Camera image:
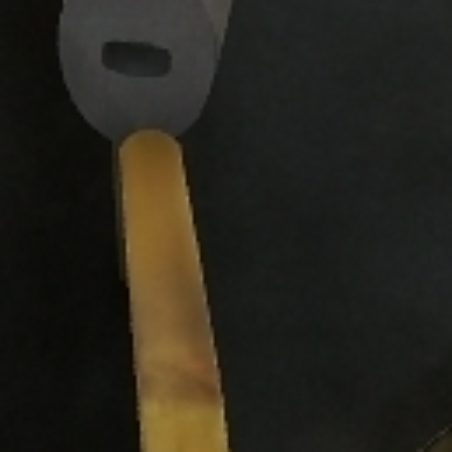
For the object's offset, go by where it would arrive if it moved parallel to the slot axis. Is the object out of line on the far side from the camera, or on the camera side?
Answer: On the far side from the camera, 11.5 mm.
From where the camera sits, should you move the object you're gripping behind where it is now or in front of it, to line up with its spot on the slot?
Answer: In front
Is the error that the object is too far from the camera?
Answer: Yes
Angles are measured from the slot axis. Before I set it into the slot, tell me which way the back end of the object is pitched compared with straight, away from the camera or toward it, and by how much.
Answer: Toward the camera by 12°
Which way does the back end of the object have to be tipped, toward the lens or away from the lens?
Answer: Away from the lens
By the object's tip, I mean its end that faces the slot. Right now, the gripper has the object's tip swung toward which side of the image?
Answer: Left
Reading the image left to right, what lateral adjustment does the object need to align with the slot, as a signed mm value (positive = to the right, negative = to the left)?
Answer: -10.3 mm
